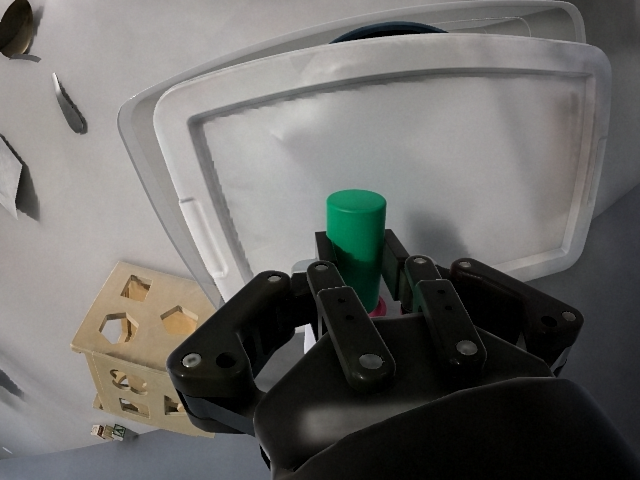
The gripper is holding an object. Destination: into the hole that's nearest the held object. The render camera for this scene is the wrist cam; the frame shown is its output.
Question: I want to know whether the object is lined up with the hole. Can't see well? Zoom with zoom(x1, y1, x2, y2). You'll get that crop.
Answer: zoom(250, 180, 430, 360)
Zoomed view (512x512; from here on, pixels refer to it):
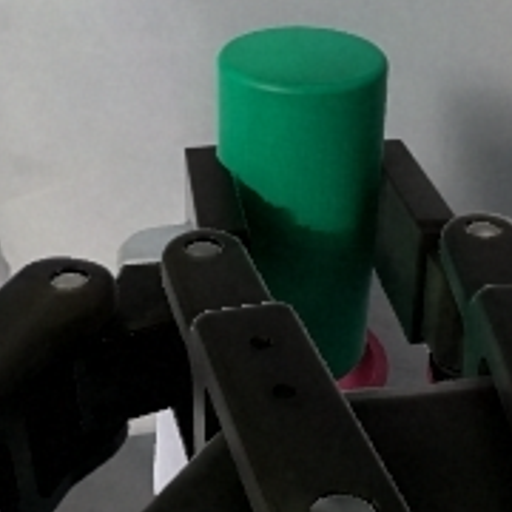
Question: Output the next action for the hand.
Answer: Tilt the object's back end 6 deg to the right and 3 deg toward the viewer, pivoting on its leading end. Move the object 2.2 mm to the right. Then slide it straight in.
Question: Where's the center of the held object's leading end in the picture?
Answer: (292, 345)
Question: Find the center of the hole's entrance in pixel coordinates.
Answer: (301, 356)
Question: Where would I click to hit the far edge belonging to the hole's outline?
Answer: (309, 308)
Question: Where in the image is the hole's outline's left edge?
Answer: (226, 342)
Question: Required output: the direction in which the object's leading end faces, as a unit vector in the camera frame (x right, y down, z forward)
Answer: [0.02, 0.88, 0.48]
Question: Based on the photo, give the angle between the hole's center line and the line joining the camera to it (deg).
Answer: 47 deg
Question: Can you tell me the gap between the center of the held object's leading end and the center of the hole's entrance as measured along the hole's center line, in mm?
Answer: 2.8 mm
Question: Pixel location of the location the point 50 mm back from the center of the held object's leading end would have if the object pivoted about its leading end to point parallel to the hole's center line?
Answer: (330, 125)
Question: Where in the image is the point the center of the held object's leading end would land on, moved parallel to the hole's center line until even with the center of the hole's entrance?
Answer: (290, 355)
